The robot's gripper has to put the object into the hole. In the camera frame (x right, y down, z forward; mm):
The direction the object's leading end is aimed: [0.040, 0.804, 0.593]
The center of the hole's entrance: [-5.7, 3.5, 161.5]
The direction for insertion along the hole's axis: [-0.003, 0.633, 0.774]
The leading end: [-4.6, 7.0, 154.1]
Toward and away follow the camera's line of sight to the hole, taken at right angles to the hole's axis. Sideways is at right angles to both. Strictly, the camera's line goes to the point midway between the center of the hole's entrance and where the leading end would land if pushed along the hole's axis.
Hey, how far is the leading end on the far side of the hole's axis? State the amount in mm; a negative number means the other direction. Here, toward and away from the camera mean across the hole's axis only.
-7.5

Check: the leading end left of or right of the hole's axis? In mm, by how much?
right, 0.8 mm

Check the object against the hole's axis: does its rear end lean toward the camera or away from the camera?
away

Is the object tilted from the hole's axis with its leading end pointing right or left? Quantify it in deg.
right, 2°
